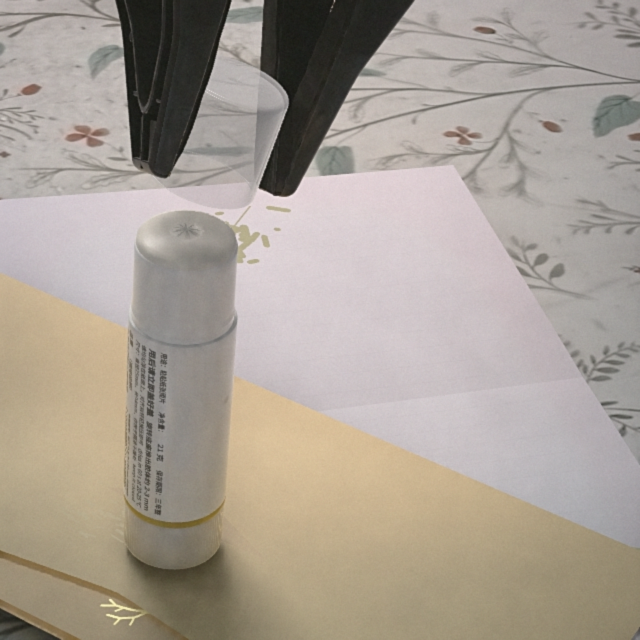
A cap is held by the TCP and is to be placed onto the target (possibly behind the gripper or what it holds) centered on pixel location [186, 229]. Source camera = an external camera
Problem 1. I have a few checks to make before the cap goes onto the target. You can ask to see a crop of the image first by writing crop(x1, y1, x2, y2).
crop(60, 0, 350, 290)
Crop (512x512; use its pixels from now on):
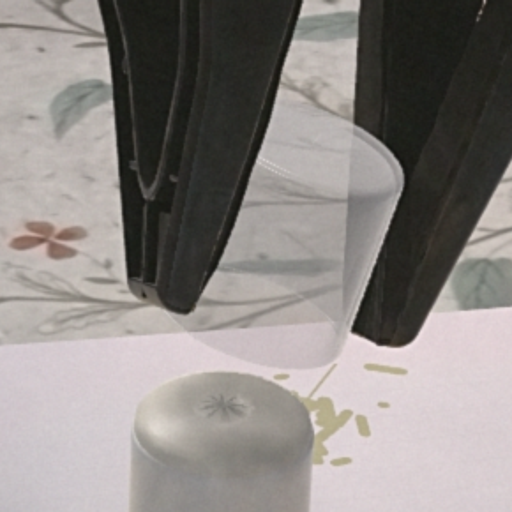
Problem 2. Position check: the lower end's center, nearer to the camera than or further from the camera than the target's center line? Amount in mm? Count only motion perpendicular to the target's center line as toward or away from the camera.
further, 9 mm
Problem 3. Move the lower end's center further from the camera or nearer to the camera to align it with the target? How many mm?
nearer, 9 mm
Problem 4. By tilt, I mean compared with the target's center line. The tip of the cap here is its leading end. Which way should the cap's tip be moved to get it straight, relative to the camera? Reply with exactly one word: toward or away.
away
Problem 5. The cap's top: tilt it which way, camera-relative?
Toward the camera.
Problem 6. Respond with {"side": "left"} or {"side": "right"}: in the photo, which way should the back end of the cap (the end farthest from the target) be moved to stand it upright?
{"side": "left"}
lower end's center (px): [247, 315]
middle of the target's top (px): [224, 404]
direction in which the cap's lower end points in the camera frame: [-0.35, 0.82, 0.46]
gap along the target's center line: 8 mm
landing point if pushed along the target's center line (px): [244, 367]
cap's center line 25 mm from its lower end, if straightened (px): [255, 144]
